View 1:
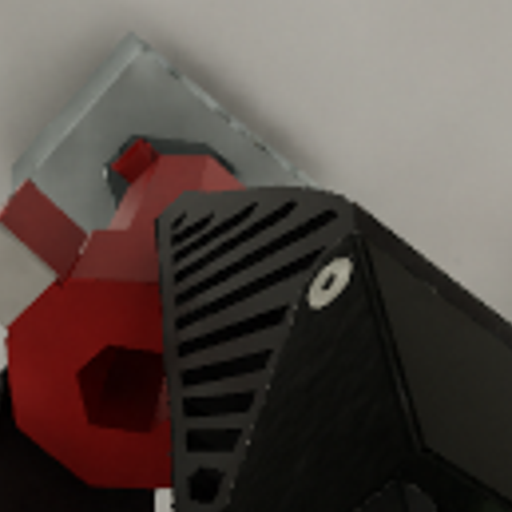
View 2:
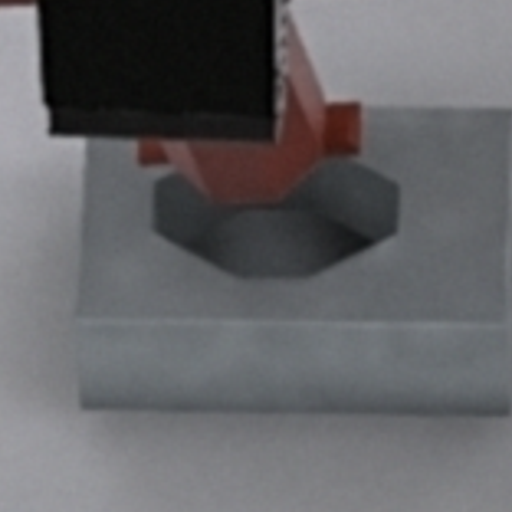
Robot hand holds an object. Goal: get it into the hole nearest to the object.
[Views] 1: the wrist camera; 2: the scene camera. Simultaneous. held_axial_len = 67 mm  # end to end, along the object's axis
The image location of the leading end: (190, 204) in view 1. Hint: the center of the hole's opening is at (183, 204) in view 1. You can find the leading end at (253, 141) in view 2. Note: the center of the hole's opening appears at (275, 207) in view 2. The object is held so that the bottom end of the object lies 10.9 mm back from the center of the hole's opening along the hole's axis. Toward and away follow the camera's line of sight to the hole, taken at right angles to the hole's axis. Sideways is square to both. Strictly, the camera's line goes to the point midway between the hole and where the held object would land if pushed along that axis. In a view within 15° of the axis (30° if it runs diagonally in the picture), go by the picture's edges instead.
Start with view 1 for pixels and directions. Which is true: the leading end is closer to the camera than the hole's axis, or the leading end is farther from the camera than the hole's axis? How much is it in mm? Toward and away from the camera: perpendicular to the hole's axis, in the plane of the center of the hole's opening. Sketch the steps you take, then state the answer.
View 1: leading end at (190, 204), hole at (183, 204)
View 2: leading end at (253, 141), hole at (275, 207)
Let g be the gap along the axis, d the offset away from view 1's camera, and s the offset to the right in view 1
s ≈ 1.1 mm
In view 1 it looks 0.3 mm out along the axis: 0.32 g + 0.95 d - 0.01 s = 0.3
In view 2 it looks 8.8 mm out along the axis: 0.62 g - 0.4 d + 0.68 s = 8.8
Solving: g = 10.8 mm, d = -3.3 mm
Final answer: Closer, 3.3 mm
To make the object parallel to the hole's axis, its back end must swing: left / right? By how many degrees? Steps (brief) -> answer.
Leading end at (190, 204)
50 mm back along its center line: (148, 330)
If it were straight, that would be at (242, 310)
The difference has a component of 93.8 px left
At about 7.39 px/mm, that's 93.8 / 7.39 = 12.7 mm
Its back end leans asin(12.7 / 50) = 15° that way, so its leading end points right
Final answer: Right, 15°
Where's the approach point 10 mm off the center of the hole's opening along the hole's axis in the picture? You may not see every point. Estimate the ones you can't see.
(191, 221)
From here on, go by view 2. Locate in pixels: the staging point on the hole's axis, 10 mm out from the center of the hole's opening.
(272, 160)
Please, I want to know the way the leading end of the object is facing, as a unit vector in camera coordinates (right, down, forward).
[0.24, 0.42, 0.87]
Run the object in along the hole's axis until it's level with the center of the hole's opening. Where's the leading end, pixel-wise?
(256, 193)
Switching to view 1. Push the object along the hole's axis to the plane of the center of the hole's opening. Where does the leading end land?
(181, 186)
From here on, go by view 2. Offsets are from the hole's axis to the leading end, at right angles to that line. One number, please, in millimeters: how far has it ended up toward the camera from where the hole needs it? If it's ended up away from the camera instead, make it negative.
-2.6 mm
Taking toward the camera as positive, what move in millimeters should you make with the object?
2.6 mm
